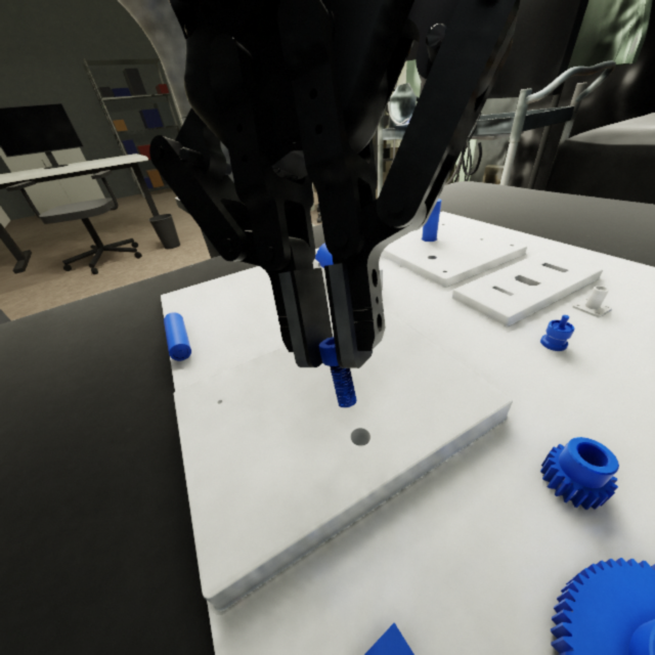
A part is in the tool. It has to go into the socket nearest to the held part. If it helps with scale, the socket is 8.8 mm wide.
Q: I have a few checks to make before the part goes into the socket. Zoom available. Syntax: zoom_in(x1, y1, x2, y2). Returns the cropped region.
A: zoom_in(290, 340, 430, 480)
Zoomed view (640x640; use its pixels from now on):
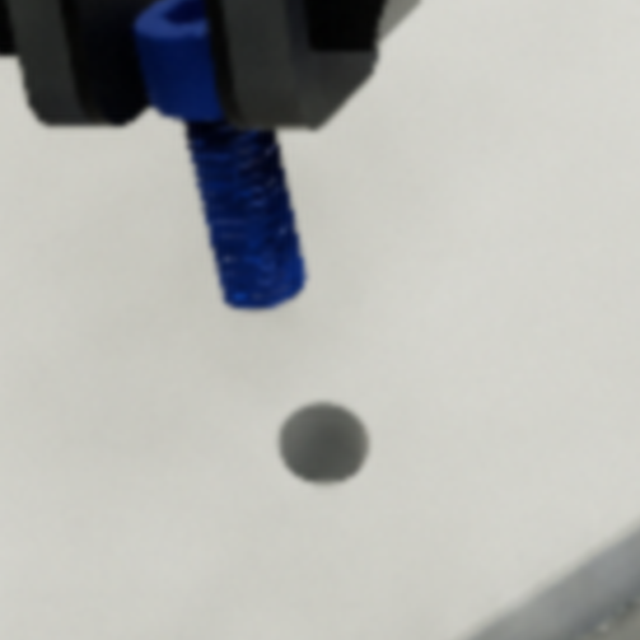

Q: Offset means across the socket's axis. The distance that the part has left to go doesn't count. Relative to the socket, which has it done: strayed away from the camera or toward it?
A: away

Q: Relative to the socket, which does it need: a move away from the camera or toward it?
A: toward

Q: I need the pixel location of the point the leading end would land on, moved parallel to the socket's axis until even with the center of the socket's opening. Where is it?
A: [277, 430]

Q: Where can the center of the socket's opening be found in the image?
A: [323, 442]

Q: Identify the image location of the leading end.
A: [265, 288]

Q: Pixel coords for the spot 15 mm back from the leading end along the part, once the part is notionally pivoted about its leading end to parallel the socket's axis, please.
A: [255, 174]

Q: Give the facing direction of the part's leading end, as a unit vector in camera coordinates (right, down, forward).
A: [0.21, 0.94, 0.28]

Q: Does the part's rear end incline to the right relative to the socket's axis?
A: no

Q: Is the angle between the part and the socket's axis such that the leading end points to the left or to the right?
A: right

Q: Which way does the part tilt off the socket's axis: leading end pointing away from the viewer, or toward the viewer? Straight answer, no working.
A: toward

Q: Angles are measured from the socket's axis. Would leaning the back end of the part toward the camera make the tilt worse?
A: No
